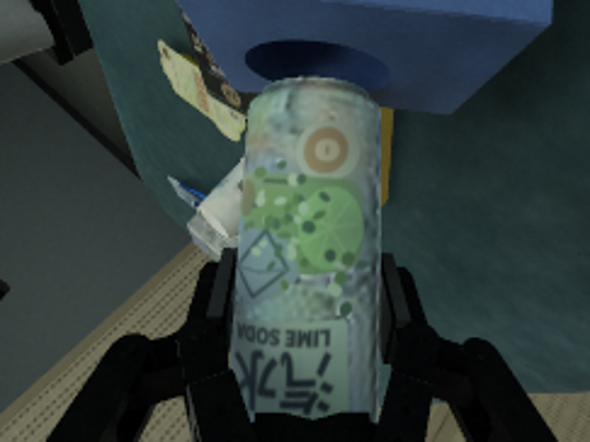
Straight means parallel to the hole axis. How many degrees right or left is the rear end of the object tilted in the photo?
4° right.

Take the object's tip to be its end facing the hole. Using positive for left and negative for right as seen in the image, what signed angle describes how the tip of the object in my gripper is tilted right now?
4°

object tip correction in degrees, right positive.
4

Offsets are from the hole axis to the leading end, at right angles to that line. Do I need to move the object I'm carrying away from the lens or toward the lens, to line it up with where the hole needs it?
I need to move it toward the lens.

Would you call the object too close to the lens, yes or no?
No

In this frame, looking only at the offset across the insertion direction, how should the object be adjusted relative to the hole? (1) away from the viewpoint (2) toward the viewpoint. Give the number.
2

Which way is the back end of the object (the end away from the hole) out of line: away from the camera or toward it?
Toward it

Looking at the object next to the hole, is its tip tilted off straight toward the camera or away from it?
Its tip is tilted off away from the camera.
